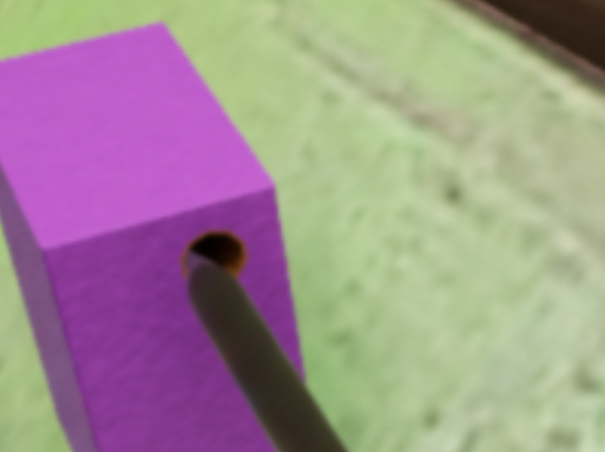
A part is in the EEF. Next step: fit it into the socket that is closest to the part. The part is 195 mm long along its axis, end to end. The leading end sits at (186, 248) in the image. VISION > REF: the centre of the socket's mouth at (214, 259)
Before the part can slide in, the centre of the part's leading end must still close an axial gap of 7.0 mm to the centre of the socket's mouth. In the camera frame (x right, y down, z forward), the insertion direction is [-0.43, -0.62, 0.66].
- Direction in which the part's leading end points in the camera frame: [-0.44, -0.60, 0.67]
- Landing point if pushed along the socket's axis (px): (168, 217)
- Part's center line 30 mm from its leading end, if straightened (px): (274, 397)
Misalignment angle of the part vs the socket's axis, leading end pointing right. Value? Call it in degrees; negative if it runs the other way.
-0.6
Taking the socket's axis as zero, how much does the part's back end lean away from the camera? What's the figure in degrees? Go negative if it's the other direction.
-0.9
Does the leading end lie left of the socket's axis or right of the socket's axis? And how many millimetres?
Left, 2.0 mm
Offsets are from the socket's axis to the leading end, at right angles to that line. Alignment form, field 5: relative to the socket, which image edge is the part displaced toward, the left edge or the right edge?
Left edge
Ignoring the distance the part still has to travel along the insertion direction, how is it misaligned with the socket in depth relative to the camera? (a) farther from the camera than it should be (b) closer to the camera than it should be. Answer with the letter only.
b
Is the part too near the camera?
Yes
